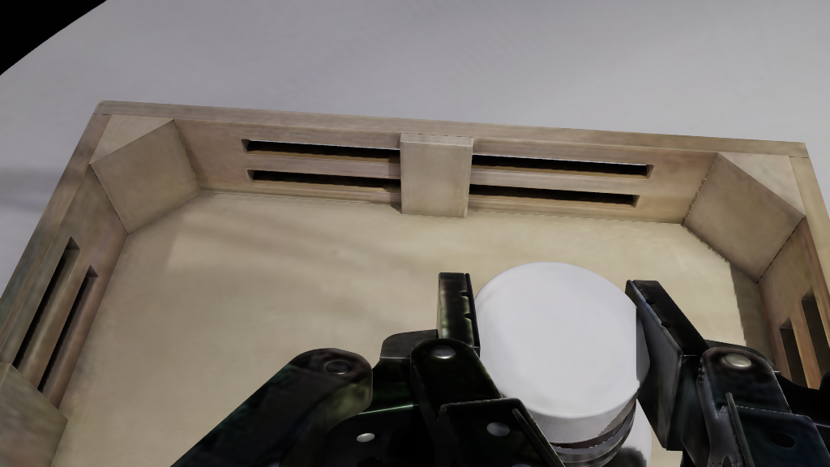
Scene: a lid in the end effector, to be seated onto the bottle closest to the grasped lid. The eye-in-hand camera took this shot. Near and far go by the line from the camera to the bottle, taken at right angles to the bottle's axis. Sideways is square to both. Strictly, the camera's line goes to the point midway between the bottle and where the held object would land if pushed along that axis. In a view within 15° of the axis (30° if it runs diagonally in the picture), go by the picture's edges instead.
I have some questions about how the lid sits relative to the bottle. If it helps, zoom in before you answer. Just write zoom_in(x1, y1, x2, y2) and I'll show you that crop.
zoom_in(380, 137, 710, 467)
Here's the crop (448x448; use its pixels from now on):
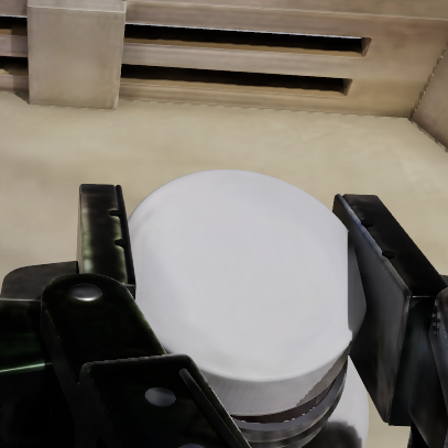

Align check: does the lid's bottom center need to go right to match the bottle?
Yes

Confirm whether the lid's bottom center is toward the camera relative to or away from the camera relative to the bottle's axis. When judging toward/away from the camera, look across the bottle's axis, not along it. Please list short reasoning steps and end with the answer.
Bottom at (230, 302), bottle at (253, 339)
Gap along the axis ≈ 20.6 mm
Pushed straight on, it lands at (213, 353)
Its miss has a component of 27.7 px toward the camera
Scale that way ≈ 4.93 px/mm
Offset = 27.7 / 4.93 = 5.6 mm
Final answer: Toward

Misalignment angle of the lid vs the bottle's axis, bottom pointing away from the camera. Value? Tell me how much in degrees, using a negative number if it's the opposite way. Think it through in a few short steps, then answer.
If it were straight, the lid would be seen about 28° from end-on
It's seen about 33° from end-on
Its back end leans 33 - 28 = 5° away from the camera, so its bottom points toward the camera
Final answer: -5
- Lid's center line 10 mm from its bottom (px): (240, 269)
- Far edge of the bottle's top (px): (281, 263)
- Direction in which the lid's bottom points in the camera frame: [-0.02, 0.66, 0.75]
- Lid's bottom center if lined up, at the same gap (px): (274, 288)
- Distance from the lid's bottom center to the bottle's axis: 8.1 mm
